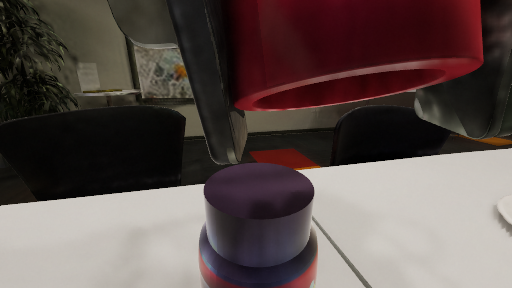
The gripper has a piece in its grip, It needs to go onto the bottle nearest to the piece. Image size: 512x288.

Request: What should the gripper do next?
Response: Swing the piece's back end 9° to the right and 13° toward the viewer, pivoting on its bottom. Shift the piece 21.3 mm to the left and 13.6 mm away from the viewer. Then guide it straight on.
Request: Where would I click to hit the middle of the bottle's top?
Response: (259,184)
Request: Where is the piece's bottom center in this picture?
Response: (334,96)
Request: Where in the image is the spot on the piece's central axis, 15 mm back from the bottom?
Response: (329,36)
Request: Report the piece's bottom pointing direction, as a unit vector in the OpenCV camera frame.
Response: [0.11, 0.99, 0.06]
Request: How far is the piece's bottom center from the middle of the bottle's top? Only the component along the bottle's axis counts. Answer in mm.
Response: 34.7 mm
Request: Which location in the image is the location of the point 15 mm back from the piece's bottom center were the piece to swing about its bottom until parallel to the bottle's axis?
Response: (343,30)
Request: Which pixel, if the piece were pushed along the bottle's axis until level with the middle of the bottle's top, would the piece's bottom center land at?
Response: (320,212)
